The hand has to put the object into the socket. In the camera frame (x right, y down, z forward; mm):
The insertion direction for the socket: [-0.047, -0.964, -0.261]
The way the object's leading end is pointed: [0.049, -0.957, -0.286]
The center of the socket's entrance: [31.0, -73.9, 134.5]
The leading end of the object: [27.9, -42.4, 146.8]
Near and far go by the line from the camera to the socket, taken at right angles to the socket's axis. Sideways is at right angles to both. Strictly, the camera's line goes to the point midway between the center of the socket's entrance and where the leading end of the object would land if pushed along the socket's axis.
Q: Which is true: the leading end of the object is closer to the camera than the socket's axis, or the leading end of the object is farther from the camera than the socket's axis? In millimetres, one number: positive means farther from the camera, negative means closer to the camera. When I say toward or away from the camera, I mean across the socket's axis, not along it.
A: 2.6

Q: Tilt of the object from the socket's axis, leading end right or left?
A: Right

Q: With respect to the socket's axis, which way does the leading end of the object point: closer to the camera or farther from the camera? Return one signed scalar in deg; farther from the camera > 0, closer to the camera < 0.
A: 0

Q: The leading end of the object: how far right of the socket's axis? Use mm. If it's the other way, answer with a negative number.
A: -5.3
